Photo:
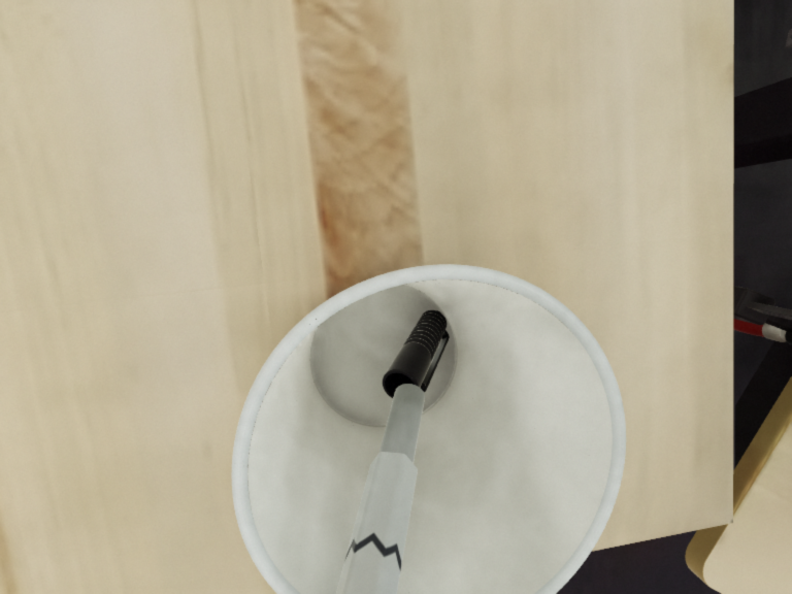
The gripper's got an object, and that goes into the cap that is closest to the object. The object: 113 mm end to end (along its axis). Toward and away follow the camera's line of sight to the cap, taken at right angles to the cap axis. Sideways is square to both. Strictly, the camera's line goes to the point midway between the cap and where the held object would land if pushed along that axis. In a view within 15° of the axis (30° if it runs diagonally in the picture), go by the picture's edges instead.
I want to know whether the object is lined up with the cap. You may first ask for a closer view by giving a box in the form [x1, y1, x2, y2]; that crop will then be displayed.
[340, 300, 510, 470]
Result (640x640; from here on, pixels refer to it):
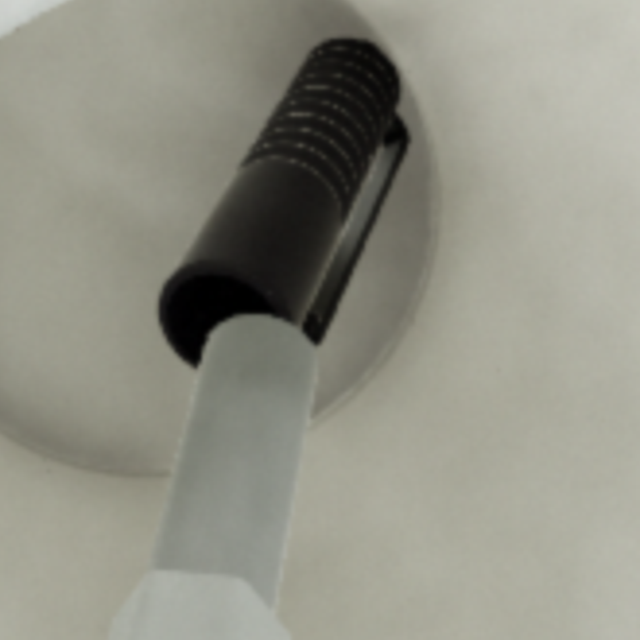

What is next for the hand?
Swing the object's rear end 9 degrees left, pivoting on its leading end. Shift the object 4.0 mm left and 9.1 mm farther from the camera. Then push it straight in.
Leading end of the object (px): [261, 359]
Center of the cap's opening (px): [223, 324]
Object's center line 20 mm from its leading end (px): [218, 552]
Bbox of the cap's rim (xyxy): [166, 273, 281, 373]
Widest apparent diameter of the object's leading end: 115 px
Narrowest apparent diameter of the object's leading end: 88 px
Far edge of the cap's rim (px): [202, 366]
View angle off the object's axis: 41 degrees

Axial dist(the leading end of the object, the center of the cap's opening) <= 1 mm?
No
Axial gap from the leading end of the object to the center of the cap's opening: 12.5 mm
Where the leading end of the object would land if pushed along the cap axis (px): [303, 271]
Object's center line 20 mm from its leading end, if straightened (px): [177, 532]
